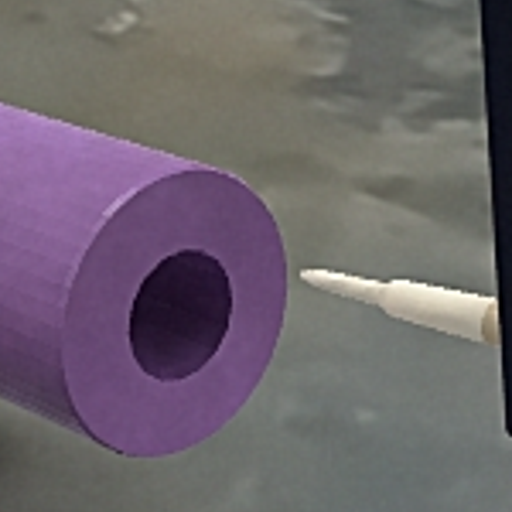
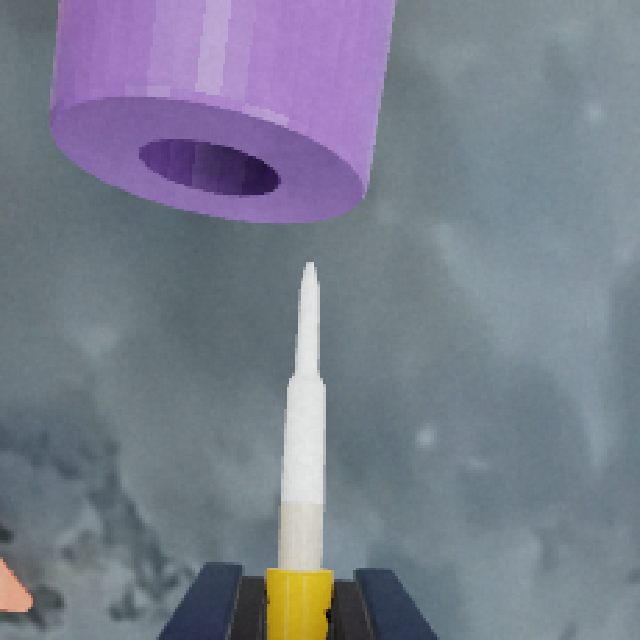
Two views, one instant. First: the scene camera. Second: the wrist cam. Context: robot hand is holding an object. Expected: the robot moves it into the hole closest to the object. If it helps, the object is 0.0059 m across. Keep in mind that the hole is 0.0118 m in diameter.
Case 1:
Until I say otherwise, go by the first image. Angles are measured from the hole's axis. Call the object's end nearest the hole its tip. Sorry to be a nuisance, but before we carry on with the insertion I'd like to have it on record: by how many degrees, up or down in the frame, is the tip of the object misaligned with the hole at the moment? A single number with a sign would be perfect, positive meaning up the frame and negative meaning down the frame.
-4°
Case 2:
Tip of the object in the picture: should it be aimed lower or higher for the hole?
higher
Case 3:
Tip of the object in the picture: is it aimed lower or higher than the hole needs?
lower
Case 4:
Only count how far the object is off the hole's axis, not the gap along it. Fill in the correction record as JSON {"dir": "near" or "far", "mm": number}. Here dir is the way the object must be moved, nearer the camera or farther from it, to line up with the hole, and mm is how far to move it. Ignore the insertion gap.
{"dir": "near", "mm": 6.2}
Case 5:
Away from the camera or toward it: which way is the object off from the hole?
away
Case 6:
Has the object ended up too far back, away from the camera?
Yes
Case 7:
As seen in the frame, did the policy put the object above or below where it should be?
Above
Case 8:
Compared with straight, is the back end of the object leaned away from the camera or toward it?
Away from the camera
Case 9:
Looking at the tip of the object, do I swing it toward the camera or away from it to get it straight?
Away
